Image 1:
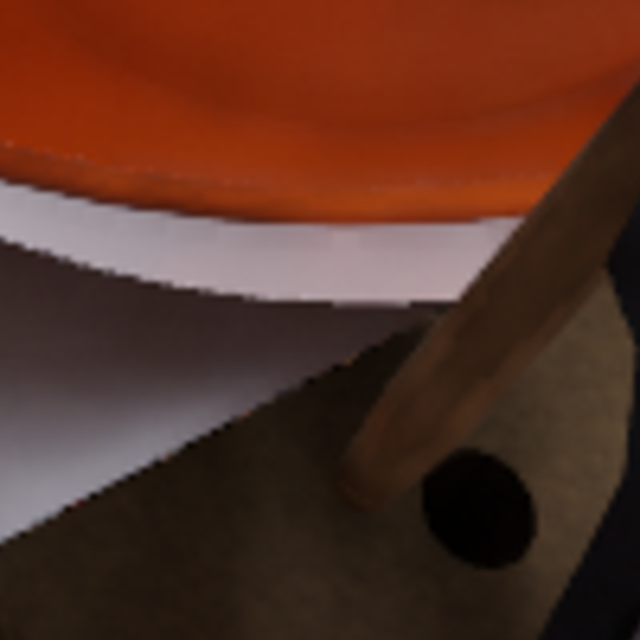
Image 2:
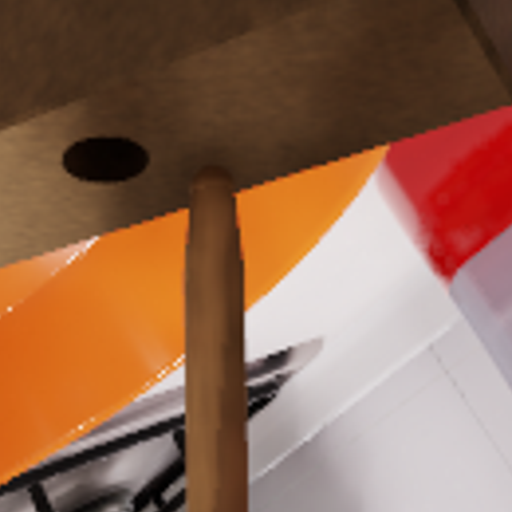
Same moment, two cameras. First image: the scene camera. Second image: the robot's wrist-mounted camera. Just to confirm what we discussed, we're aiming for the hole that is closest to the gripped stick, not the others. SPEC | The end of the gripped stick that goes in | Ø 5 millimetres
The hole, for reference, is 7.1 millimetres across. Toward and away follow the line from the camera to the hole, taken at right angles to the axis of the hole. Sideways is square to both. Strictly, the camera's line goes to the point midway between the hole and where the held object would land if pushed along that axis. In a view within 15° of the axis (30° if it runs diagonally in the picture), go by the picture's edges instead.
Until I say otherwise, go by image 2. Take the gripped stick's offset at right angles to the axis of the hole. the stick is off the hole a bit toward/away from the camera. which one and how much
toward, 0.6 mm
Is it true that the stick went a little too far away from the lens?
No
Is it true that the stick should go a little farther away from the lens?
Yes
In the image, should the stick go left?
Yes
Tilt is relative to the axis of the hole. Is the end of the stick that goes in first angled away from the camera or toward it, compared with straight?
toward
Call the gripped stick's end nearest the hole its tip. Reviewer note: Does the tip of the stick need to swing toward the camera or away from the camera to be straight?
The tip needs to swing 16° away from the camera.
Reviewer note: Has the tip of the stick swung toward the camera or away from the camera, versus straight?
The tip has swung 16° toward the camera.
